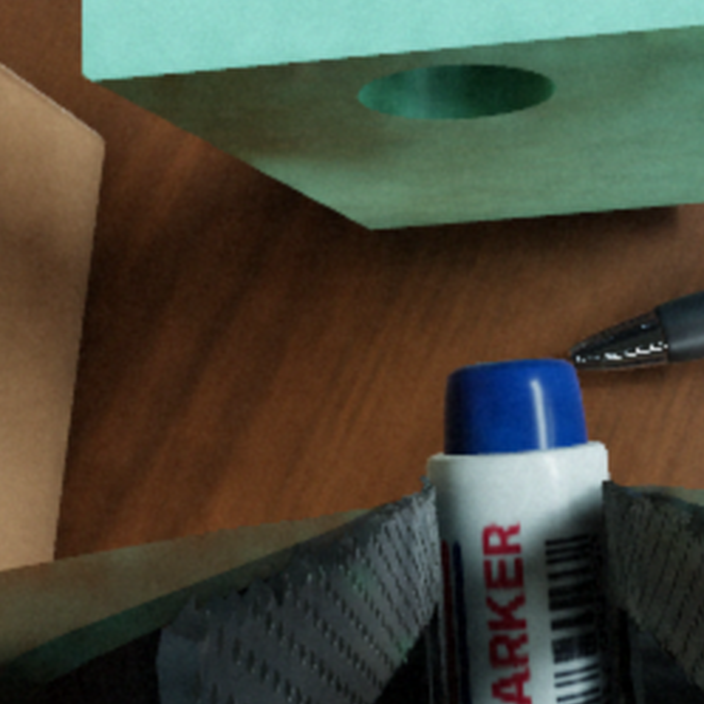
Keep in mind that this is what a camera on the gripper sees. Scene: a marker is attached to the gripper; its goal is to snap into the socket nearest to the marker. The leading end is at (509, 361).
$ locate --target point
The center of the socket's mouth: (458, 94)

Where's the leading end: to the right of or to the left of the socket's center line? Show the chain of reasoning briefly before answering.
Leading end at (509, 361), socket at (458, 94)
Gap along the axis ≈ 25.8 mm
Pushed straight in, it lands at (492, 86)
Its miss has a component of 34.7 px to the right
Scale that way ≈ 10.56 px/mm
Offset = 34.7 / 10.56 = 3.3 mm
Final answer: Right
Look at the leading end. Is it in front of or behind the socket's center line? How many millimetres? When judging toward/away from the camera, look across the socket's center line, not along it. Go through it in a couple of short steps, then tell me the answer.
Leading end at (509, 361), socket at (458, 94)
Gap along the axis ≈ 25.8 mm
Pushed straight in, it lands at (492, 86)
Its miss has a component of 6.1 px toward the viewer
Scale that way ≈ 2.92 px/mm
Offset = 6.1 / 2.92 = 2.1 mm
Final answer: In front, 2.1 mm
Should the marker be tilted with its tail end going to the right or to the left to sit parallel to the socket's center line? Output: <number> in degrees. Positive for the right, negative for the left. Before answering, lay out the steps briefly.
Leading end at (509, 361)
20 mm back along its center line: (525, 590)
If it were straight, that would be at (524, 590)
The difference has a component of 1.2 px to the right
At about 11.4 px/mm, that's 1.2 / 11.4 = 0.1 mm
Its tail end leans asin(0.1 / 20) = 0° that way
Final answer: 0
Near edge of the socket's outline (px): (454, 64)
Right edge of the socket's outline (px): (556, 89)
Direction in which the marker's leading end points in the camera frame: [-0.08, -0.99, 0.15]
